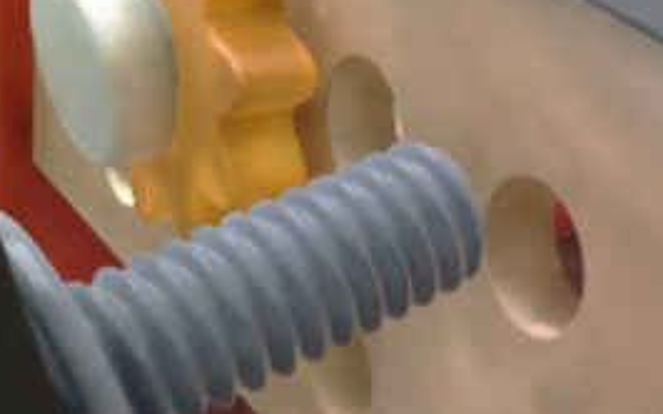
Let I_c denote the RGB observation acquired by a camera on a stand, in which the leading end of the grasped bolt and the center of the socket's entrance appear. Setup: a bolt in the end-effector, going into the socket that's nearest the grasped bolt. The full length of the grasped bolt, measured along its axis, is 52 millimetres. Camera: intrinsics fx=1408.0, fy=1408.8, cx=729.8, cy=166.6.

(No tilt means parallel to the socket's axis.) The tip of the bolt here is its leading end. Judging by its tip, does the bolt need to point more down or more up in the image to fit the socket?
down
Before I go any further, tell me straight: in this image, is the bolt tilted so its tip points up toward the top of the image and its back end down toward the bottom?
Yes
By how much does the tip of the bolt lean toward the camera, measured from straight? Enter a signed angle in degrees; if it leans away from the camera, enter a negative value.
7°
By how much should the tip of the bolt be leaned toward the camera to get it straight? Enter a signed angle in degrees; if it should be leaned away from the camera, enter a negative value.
-7°
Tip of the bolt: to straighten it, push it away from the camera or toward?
Away
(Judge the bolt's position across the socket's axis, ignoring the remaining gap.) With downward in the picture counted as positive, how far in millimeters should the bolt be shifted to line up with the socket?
+7 mm
